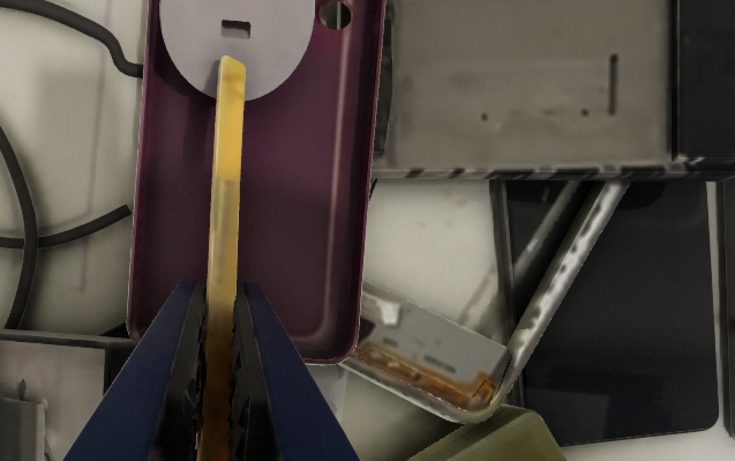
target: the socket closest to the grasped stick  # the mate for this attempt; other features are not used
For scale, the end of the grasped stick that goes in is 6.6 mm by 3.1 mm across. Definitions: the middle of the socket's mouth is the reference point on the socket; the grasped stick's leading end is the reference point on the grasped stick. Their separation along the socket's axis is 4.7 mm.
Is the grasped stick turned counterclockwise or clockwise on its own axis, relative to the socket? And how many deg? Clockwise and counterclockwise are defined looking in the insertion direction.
clockwise, 18°
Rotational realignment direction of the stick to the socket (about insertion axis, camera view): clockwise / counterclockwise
counterclockwise
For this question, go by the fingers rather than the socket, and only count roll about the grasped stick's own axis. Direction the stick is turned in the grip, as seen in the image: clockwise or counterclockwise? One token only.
clockwise
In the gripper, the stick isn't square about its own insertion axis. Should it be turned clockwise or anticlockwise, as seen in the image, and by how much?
anticlockwise, 19°
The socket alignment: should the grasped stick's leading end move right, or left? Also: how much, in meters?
0.000 m
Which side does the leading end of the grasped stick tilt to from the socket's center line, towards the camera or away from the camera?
towards
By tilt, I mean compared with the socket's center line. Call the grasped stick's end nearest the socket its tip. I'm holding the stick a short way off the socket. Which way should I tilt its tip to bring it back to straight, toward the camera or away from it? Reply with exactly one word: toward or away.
away
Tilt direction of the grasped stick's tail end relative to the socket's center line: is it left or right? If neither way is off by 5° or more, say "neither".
neither
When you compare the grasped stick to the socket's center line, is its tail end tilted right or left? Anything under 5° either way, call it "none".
none
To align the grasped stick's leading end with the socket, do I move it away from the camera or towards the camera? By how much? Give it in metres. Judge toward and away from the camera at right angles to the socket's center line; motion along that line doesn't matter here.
towards, 0.004 m
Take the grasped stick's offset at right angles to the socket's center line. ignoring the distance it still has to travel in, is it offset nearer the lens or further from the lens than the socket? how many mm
further from the lens, 4 mm
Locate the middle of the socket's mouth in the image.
(235, 29)
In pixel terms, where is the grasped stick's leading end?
(232, 63)
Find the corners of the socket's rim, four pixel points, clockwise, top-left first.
(221, 19), (251, 22), (249, 39), (220, 37)
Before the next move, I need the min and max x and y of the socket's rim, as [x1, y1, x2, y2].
[220, 19, 251, 39]
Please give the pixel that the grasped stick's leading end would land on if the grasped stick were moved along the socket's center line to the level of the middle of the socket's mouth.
(233, 48)
